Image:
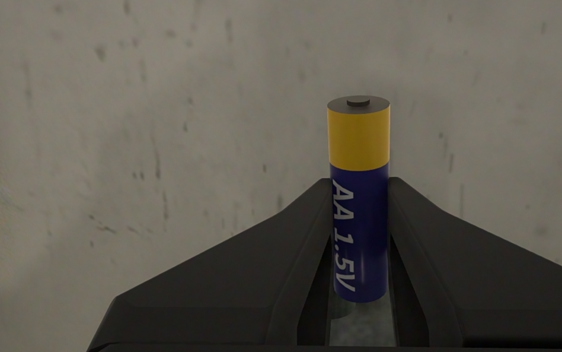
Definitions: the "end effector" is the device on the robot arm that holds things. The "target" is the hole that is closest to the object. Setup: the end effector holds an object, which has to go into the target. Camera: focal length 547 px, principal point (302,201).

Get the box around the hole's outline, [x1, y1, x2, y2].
[298, 285, 355, 319]
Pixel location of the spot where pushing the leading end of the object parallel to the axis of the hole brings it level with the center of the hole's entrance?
(359,298)
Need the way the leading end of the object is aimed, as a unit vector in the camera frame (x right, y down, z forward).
[0.06, 0.89, 0.45]
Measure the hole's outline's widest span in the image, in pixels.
58 px
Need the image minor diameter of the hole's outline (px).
33 px
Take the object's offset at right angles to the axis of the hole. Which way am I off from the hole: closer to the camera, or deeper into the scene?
Deeper into the scene.
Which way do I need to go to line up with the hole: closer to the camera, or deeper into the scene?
Closer to the camera.
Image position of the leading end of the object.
(360,287)
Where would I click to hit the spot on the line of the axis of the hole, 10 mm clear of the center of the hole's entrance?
(328,268)
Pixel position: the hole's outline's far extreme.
(328,286)
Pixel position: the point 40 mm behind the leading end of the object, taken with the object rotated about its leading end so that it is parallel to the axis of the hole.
(373,137)
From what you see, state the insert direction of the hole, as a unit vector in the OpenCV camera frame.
[-0.03, 0.91, 0.41]
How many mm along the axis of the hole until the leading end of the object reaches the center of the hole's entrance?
3 mm
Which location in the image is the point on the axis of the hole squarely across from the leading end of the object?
(327,290)
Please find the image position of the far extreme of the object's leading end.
(360,272)
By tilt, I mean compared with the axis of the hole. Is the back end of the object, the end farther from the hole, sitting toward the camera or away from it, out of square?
Toward the camera
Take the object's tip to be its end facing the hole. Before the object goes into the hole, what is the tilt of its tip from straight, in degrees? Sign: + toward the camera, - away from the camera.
-3°
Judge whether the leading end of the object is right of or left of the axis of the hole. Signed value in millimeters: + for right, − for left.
8
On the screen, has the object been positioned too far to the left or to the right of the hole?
It has been positioned too far to the right.
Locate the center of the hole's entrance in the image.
(326,301)
